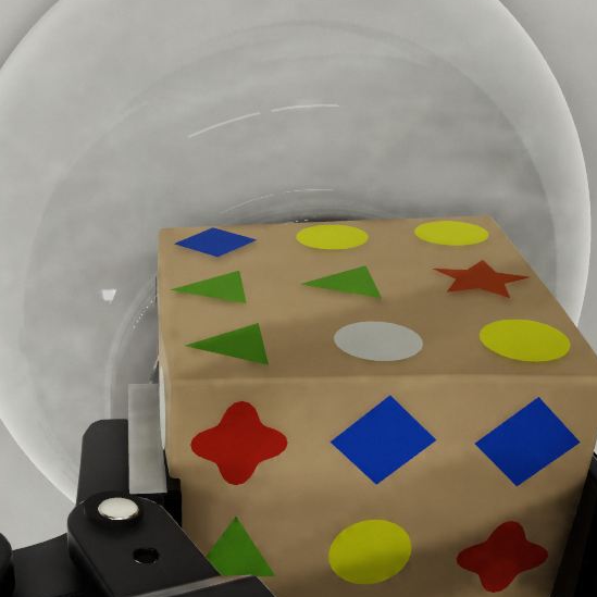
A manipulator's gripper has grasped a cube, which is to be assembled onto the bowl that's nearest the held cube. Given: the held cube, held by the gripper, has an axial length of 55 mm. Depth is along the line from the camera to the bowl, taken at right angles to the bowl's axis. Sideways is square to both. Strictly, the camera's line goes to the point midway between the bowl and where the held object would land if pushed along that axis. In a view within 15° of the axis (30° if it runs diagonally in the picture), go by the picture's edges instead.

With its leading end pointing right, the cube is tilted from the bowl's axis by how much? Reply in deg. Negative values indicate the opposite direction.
1
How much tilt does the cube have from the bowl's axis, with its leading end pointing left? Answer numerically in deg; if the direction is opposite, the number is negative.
-1
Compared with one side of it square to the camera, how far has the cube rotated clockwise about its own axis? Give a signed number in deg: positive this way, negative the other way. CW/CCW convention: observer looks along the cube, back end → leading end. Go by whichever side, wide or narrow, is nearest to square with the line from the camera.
19
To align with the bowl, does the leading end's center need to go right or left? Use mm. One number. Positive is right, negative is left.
-3
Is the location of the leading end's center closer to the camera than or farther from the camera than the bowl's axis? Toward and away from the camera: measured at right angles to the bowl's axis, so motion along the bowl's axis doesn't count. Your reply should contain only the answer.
Closer
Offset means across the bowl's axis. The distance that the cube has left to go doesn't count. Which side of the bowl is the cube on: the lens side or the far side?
the lens side
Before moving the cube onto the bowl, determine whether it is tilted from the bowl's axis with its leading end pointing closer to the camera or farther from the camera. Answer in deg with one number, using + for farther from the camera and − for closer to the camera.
1
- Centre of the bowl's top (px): [303, 407]
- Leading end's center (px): [310, 367]
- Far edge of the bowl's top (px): [349, 549]
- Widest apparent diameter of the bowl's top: 397 px
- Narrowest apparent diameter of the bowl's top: 332 px
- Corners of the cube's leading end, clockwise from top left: [156, 224], [489, 212], [440, 488], [161, 496]
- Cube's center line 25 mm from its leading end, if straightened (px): [334, 440]
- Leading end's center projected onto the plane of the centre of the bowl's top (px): [304, 349]
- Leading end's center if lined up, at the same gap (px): [309, 426]
